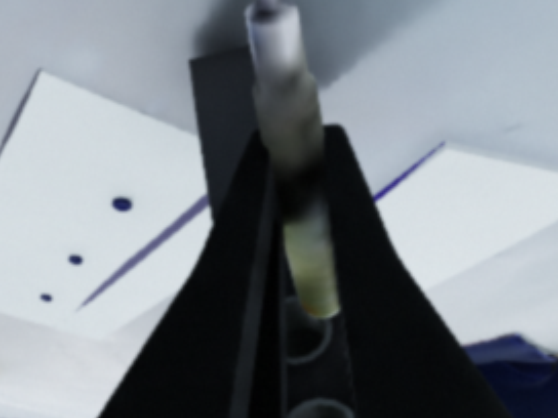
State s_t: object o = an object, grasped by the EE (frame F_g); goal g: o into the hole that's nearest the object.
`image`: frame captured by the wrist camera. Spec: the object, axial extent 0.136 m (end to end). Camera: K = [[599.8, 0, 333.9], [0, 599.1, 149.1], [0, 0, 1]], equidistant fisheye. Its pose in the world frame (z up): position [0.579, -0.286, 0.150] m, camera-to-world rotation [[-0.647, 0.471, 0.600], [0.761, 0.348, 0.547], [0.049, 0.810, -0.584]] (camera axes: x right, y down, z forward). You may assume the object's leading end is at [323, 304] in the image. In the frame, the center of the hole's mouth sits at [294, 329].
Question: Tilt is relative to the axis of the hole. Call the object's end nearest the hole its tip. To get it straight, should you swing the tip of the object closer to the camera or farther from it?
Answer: farther

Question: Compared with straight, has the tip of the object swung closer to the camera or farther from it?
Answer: closer

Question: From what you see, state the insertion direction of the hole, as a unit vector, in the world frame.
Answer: [0.73, 0.69, 0.00]

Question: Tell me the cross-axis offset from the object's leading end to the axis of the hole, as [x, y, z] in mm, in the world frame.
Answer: [5.2, -5.5, 5.6]

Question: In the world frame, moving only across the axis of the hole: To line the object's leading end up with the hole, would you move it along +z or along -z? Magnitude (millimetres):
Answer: 5.6 mm +z

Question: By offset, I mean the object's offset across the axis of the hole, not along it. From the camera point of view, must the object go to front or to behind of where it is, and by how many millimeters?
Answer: To front, 3.8 mm

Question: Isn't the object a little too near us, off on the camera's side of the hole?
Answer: No
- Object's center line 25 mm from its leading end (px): [313, 251]
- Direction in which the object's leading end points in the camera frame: [0.07, 0.66, 0.74]
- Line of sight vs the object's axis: 27°
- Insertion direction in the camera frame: [0.05, 0.58, 0.81]
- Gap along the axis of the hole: 1.4 mm
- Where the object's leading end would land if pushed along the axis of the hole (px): [323, 306]
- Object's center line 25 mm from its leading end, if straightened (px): [315, 262]
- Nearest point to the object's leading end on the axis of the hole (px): [293, 327]
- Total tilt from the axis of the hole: 6°
